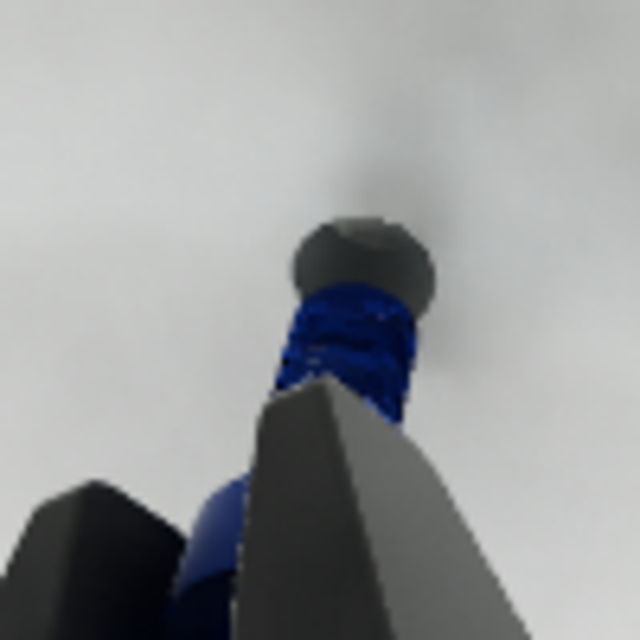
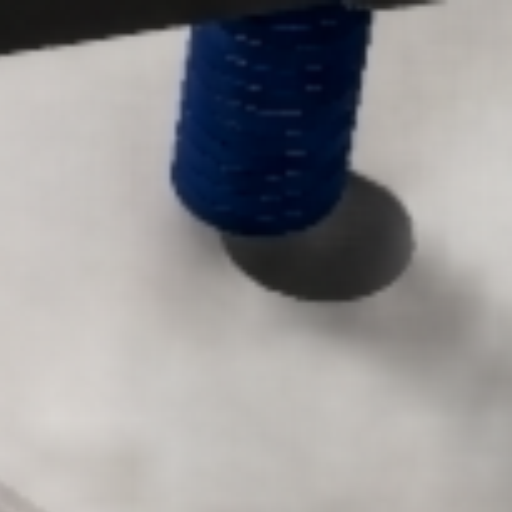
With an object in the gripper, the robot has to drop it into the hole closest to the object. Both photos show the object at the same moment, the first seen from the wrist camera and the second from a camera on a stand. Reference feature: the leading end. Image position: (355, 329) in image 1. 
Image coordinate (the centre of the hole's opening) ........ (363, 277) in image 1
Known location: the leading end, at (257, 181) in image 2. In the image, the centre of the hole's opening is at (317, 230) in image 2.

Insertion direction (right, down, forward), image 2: [-0.09, 0.63, 0.77]
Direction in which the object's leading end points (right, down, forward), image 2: [-0.09, 0.63, 0.77]
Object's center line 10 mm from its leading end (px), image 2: (282, 19)
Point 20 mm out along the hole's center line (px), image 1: (313, 492)
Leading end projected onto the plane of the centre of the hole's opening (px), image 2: (256, 189)
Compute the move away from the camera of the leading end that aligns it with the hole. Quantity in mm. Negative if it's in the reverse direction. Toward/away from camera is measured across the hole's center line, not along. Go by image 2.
-2.1
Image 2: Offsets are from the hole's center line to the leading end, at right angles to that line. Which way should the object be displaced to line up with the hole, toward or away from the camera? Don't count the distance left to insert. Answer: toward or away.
toward
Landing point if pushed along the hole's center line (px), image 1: (356, 324)
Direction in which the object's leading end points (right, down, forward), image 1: [0.17, -0.59, 0.79]
